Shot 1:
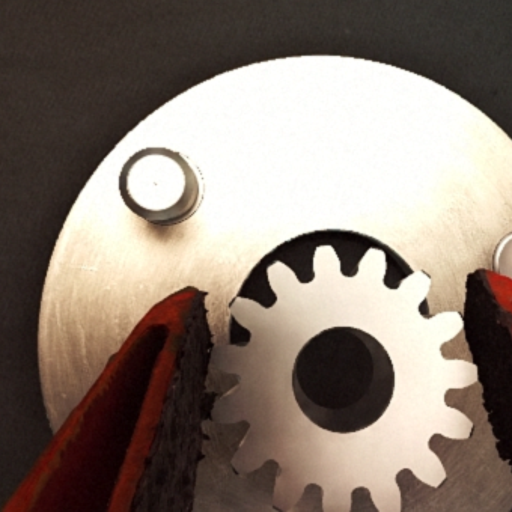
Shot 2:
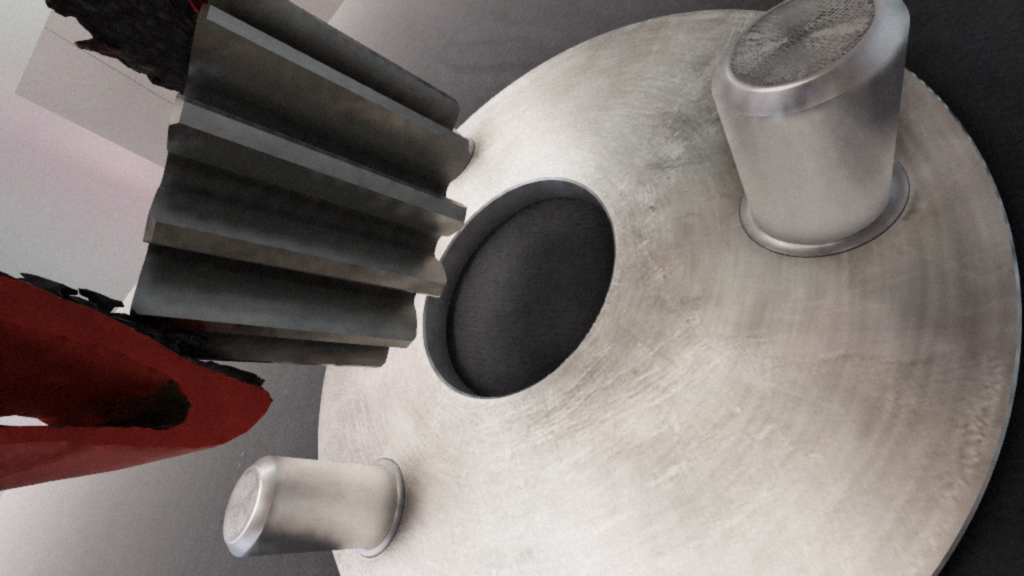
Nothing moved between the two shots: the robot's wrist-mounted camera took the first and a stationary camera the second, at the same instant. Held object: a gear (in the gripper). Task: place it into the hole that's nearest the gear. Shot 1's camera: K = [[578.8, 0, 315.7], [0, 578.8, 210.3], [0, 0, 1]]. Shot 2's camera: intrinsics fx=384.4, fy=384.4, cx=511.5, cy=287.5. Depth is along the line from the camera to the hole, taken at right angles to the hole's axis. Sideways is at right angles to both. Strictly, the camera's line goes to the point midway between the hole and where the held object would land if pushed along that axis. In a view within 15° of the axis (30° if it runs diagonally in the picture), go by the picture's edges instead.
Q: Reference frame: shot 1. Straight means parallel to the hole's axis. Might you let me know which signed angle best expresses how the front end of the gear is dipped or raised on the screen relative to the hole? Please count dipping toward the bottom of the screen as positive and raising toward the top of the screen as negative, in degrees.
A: +12°
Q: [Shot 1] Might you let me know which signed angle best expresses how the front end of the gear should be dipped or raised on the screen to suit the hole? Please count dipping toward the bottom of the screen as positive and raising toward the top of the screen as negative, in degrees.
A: -12°
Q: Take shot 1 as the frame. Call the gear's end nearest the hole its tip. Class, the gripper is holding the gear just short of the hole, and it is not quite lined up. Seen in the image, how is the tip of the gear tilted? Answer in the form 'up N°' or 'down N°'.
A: down 12°
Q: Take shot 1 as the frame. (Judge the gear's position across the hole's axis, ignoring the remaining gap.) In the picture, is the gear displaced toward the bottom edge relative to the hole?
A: Yes
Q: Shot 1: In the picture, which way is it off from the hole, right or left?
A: left
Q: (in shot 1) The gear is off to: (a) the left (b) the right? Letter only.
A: a
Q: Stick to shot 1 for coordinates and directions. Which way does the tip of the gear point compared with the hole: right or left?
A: Right
